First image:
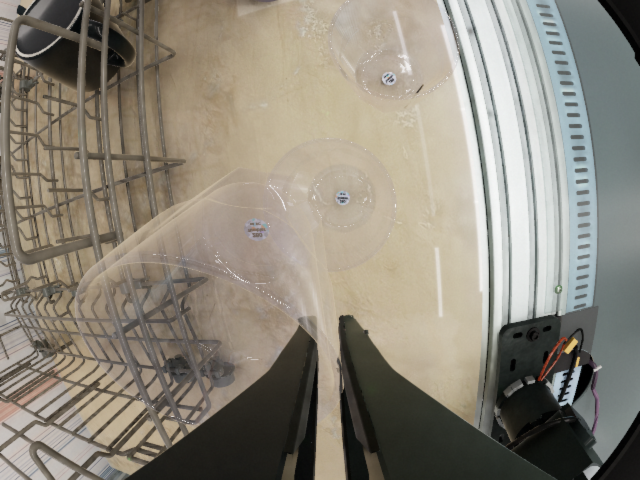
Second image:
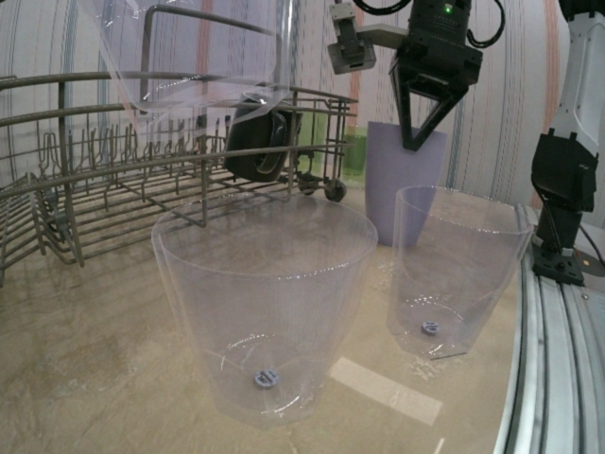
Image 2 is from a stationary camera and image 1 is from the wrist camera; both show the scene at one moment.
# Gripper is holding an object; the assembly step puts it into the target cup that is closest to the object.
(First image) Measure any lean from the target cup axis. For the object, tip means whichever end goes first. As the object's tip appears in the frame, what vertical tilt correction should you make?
Tip tilted down
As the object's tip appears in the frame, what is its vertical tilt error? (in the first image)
Tip tilted up
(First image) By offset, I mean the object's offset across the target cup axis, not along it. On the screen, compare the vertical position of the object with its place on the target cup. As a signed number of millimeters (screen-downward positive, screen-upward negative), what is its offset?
+7.3 mm
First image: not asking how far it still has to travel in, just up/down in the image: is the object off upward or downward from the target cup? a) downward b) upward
a
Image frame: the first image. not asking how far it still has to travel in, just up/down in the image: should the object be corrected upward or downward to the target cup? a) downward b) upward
b
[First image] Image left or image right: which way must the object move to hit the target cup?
Image right
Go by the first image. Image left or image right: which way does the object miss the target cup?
Image left
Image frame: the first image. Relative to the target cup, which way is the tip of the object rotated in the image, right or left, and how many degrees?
Left, 7 degrees
